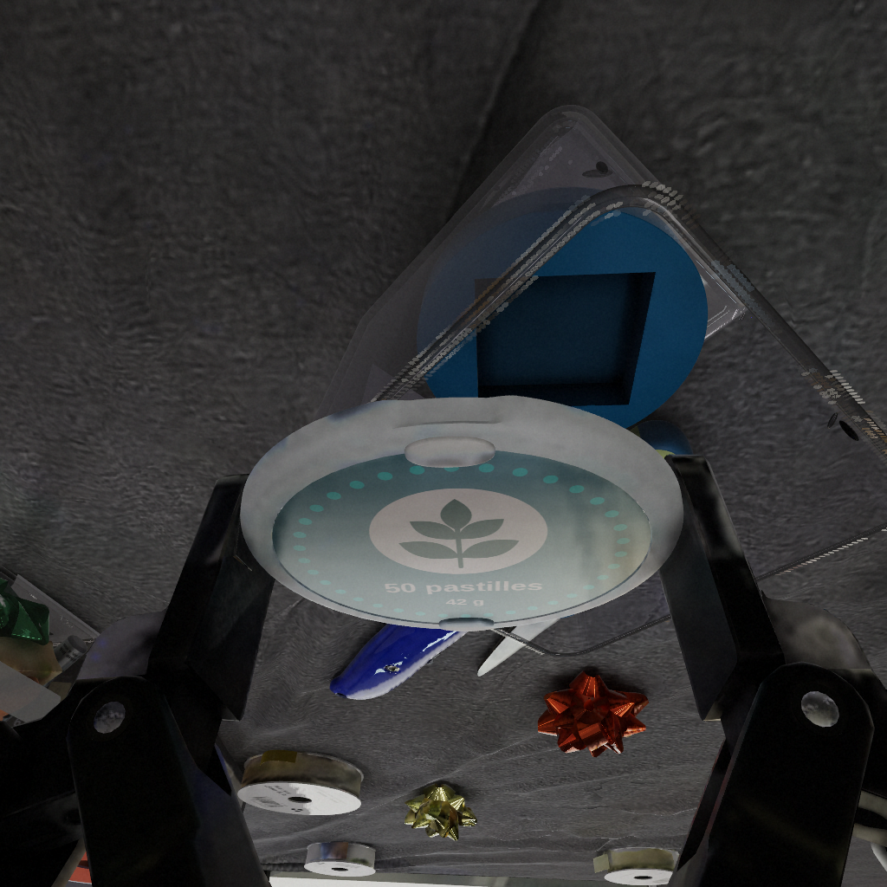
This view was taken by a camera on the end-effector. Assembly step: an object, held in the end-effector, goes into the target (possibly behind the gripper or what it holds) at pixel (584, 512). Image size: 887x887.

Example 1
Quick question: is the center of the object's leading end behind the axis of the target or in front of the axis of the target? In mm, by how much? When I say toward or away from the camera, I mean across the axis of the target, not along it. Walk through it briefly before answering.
Leading end at (459,531), target at (584,512)
Gap along the axis ≈ 12.1 mm
Pushed straight in, it lands at (461,482)
Its miss has a component of 37.8 px toward the viewer
Scale that way ≈ 3.17 px/mm
Offset = 37.8 / 3.17 = 11.9 mm
=> 11.9 mm in front
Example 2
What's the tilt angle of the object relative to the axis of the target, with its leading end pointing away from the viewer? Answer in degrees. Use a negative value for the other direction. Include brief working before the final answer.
Leading end at (459,531)
10 mm back along its center line: (460,582)
If it were straight, that would be at (458,578)
The difference has a component of 4.8 px away from the viewer
At about 3.23 px/mm, that's 4.8 / 3.23 = 1.5 mm
Its back end leans asin(1.5 / 10) = 9° that way, so its leading end points toward the viewer
=> -9
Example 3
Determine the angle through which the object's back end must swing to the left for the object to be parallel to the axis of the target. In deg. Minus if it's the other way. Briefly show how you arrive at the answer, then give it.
Leading end at (459,531)
10 mm back along its center line: (460,582)
If it were straight, that would be at (458,578)
The difference has a component of 0.5 px to the right
At about 5.7 px/mm, that's 0.5 / 5.7 = 0.1 mm
Its back end leans asin(0.1 / 10) = 1° that way, so its leading end points to the left
=> 1
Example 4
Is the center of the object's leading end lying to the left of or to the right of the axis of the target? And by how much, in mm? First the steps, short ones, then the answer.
Leading end at (459,531), target at (584,512)
Gap along the axis ≈ 12.1 mm
Pushed straight in, it lands at (461,482)
Its miss has a component of 121.1 px to the left
Scale that way ≈ 4.94 px/mm
Offset = 121.1 / 4.94 = 24.5 mm
=> 24.5 mm left
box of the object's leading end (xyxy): [242, 394, 680, 609]
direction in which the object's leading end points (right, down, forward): [0.01, -0.80, 0.60]
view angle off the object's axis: 61°
